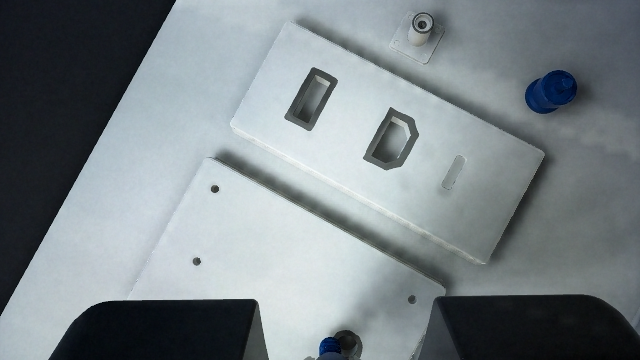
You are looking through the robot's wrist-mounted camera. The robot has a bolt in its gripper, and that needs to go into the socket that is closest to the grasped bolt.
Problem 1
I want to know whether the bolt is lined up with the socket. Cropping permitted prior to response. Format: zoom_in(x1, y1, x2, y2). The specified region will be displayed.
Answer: zoom_in(280, 260, 380, 360)
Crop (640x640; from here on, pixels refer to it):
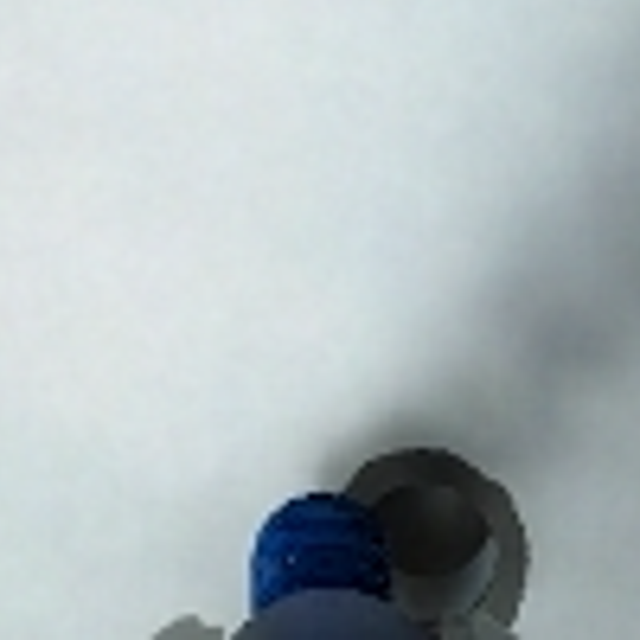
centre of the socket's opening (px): [424, 556]
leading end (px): [321, 556]
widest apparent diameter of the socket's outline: 147 px
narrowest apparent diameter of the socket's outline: 142 px
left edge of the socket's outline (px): [352, 548]
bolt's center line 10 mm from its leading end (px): [325, 625]
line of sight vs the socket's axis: 17°
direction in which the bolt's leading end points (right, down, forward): [0.00, -0.03, 1.00]
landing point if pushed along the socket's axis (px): [324, 535]
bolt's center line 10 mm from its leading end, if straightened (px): [313, 611]

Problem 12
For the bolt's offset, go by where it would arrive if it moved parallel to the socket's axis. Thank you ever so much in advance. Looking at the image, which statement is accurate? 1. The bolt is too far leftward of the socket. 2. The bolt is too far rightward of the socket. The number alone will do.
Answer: 1

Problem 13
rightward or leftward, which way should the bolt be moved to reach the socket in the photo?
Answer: rightward

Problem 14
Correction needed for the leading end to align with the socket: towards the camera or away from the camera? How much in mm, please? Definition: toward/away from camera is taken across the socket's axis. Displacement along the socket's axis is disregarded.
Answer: away, 1 mm

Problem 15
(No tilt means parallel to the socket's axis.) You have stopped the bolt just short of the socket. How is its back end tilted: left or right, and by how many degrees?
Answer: Right, 4°

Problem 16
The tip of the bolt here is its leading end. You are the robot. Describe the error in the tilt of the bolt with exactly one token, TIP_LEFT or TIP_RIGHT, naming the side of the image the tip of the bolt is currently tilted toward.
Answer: TIP_LEFT

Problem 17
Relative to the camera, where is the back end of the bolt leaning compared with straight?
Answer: Away from the camera

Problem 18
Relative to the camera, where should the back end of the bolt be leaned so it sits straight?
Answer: Toward the camera
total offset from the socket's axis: 6 mm
